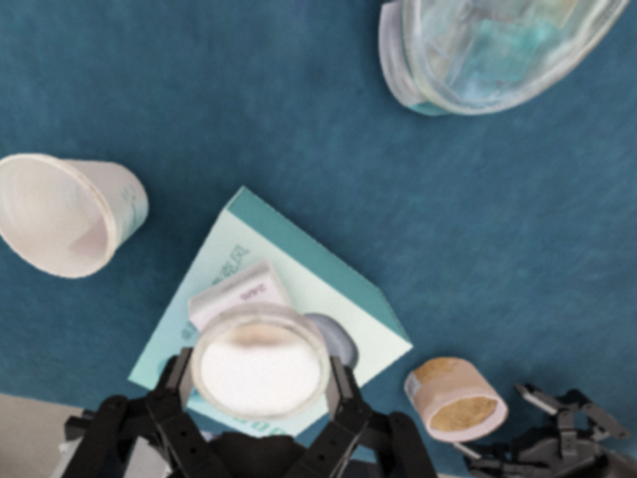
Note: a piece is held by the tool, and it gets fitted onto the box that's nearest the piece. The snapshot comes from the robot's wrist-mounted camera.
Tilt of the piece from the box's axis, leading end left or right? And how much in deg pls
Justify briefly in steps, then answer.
Leading end at (260, 360)
10 mm back along its center line: (260, 371)
If it were straight, that would be at (260, 371)
The difference has a component of 0.2 px right
At about 1.64 px/mm, that's 0.2 / 1.64 = 0.1 mm
Its back end leans asin(0.1 / 10) = 1° that way, so its leading end points left
Answer: 1° left
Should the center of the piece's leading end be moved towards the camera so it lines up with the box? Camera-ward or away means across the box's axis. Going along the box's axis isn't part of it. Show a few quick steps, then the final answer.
Leading end at (260, 360), box at (260, 364)
Gap along the axis ≈ 30.4 mm
Pushed straight on, it lands at (262, 334)
Its miss has a component of 30.7 px towards the camera
Scale that way ≈ 1.05 px/mm
Offset = 30.7 / 1.05 = 29.2 mm
Answer: no
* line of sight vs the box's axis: 41°
